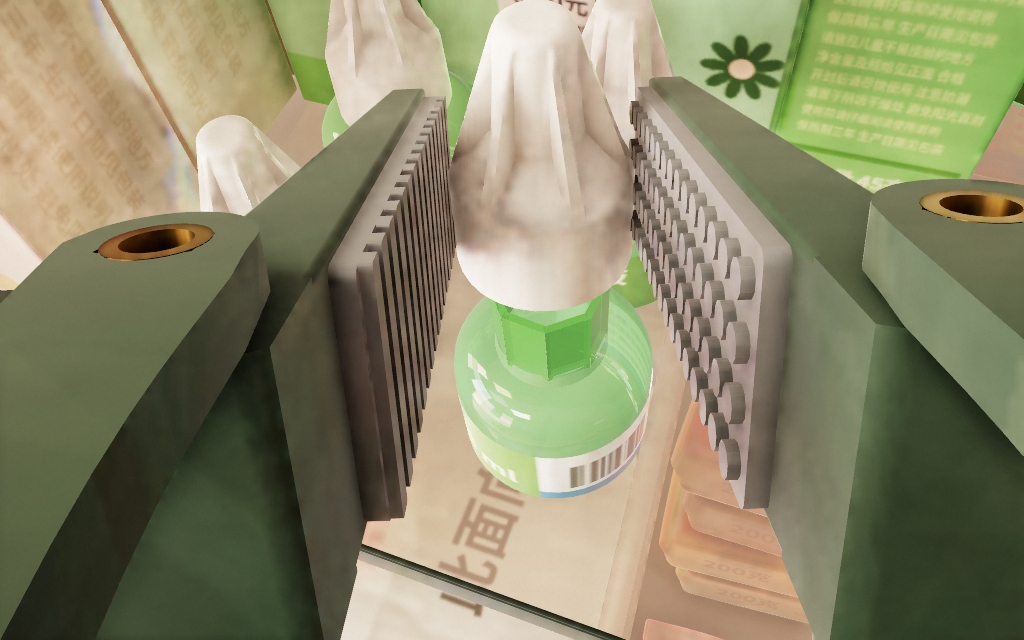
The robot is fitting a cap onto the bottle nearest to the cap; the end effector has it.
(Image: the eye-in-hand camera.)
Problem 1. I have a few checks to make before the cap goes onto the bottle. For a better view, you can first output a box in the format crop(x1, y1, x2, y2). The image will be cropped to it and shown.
crop(250, 0, 770, 520)
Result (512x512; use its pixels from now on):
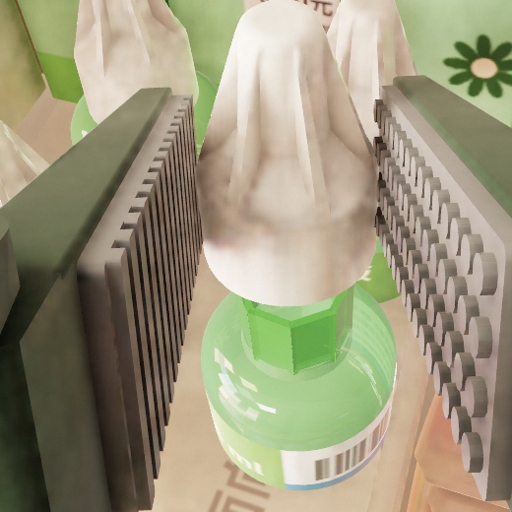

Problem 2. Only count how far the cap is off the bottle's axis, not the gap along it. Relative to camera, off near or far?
Near

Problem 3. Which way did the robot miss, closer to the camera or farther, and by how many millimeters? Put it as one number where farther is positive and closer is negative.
-5.4 mm

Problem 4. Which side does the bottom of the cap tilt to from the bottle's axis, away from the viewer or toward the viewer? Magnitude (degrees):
4.7° toward
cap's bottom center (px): (289, 240)
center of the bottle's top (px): (293, 276)
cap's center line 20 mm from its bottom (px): (284, 141)
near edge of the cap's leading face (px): (293, 307)
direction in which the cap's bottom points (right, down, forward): [0.06, 0.61, 0.79]
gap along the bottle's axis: 17.3 mm
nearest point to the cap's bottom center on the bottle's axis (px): (289, 213)
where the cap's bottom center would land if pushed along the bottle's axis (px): (293, 301)
